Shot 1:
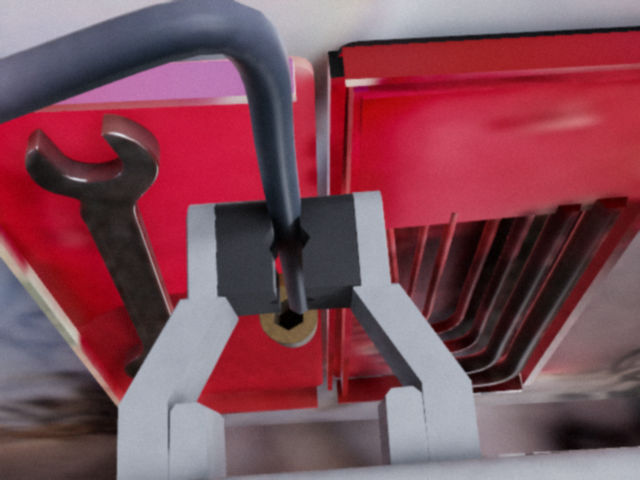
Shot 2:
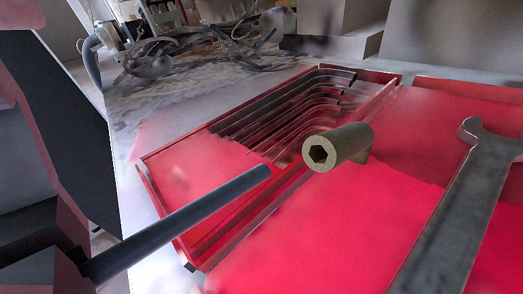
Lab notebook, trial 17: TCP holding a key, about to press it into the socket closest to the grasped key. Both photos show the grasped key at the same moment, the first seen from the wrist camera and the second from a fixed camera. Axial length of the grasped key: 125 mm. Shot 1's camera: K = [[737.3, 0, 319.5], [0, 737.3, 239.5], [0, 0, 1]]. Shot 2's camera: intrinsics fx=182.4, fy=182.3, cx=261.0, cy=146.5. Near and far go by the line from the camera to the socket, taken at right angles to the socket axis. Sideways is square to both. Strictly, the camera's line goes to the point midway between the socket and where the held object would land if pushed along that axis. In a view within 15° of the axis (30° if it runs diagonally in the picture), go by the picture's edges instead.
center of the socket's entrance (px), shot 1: [288, 314]
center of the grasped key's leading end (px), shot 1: [300, 302]
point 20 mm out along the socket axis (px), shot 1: [285, 309]
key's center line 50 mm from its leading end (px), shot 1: [288, 238]
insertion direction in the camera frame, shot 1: [-0.01, 0.17, 0.99]
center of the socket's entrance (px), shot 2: [317, 154]
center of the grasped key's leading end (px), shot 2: [265, 170]
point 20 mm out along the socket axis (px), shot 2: [288, 167]
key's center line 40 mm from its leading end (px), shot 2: [143, 245]
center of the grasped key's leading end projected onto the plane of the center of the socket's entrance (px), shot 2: [309, 151]
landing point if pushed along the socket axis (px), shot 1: [302, 310]
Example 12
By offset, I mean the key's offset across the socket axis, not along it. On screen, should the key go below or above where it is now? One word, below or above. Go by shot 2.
below
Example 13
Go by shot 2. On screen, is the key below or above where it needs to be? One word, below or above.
above
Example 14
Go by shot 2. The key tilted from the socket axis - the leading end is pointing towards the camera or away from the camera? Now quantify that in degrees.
towards, 6.5°
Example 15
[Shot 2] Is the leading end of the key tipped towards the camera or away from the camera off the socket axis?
towards
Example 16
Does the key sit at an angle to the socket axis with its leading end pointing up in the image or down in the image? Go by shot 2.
up
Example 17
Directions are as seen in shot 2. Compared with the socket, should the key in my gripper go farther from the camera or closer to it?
It should go closer to the camera.
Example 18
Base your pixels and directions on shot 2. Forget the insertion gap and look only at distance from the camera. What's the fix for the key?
Move it toward the camera.
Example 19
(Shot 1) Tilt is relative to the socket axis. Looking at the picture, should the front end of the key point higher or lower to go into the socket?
higher
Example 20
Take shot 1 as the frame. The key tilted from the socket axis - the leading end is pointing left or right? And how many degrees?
right, 1.5°
